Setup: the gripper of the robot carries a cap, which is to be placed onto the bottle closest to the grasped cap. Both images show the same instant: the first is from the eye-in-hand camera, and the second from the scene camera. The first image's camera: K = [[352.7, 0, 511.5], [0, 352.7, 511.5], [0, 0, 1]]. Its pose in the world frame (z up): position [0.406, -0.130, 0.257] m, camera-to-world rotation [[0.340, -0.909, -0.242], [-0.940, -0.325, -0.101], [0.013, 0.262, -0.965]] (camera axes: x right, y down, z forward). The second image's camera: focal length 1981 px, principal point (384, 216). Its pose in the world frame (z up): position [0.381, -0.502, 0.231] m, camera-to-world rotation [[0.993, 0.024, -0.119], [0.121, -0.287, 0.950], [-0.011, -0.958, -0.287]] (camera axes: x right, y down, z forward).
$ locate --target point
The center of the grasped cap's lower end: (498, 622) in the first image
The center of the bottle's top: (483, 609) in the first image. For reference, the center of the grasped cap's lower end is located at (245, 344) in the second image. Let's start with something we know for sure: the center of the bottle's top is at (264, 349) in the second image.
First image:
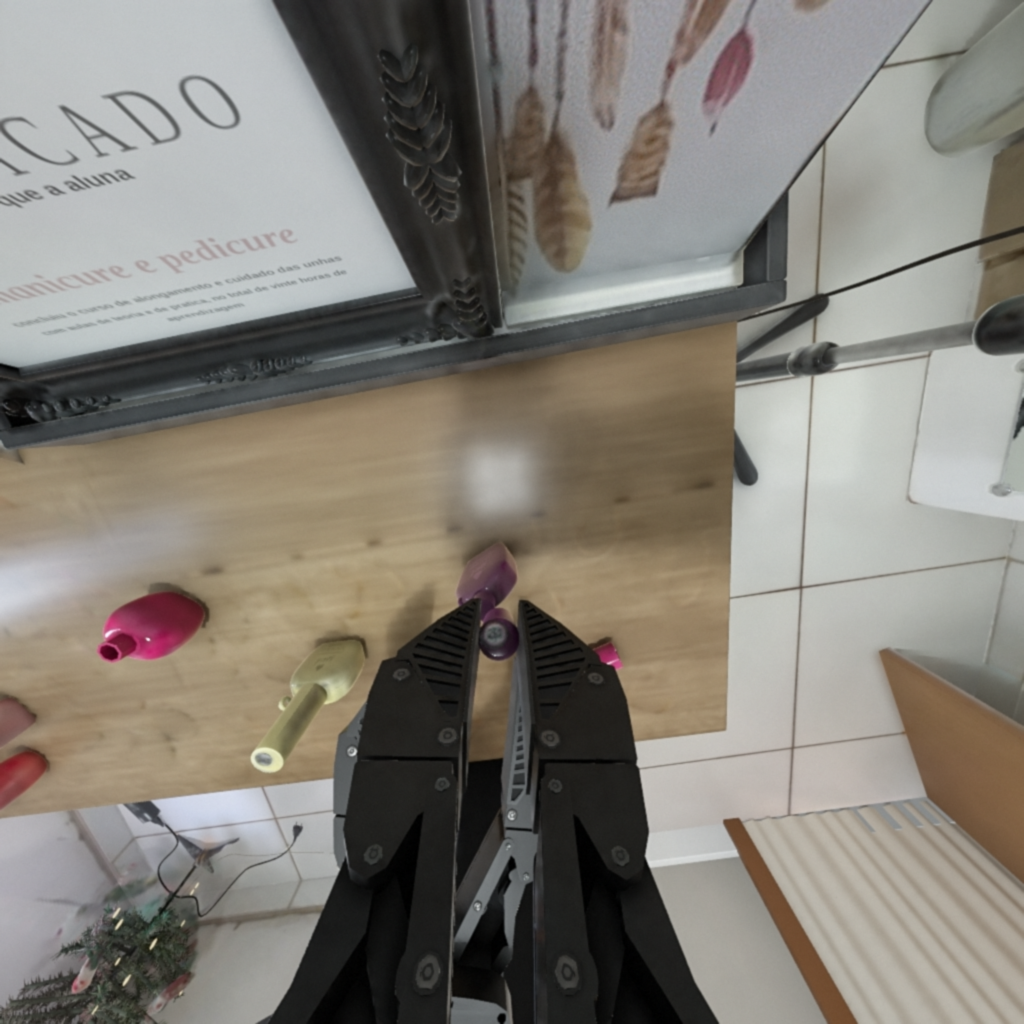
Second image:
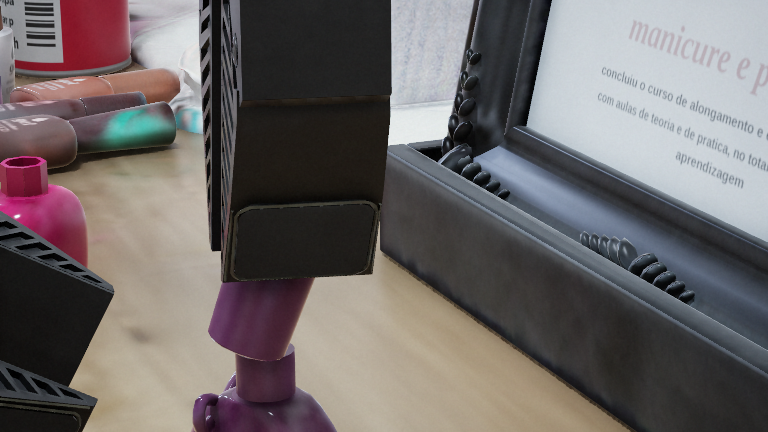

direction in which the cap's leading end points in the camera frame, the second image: [-0.33, 0.92, 0.22]
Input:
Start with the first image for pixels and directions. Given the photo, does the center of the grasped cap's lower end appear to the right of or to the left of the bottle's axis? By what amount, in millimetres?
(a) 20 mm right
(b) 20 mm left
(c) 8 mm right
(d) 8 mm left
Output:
c
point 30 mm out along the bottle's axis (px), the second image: (260, 199)
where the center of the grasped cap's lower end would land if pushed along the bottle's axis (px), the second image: (246, 365)
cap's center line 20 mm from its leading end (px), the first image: (498, 633)
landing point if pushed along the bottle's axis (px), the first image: (498, 618)
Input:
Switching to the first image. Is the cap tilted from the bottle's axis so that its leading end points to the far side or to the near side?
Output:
far side
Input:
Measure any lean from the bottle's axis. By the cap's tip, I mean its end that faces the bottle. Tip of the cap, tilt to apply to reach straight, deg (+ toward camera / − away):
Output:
19.9°
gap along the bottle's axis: 4 mm
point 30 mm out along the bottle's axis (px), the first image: (478, 647)
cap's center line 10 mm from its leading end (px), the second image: (262, 296)
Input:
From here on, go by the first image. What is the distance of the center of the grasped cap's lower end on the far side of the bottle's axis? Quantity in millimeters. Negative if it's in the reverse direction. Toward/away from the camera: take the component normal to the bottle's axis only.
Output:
4
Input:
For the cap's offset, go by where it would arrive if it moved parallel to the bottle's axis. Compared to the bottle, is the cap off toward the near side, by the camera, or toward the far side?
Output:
Toward the far side, 4 mm.
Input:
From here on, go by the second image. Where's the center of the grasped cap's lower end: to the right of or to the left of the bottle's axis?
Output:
left
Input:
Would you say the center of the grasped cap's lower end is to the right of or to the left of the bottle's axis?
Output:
left
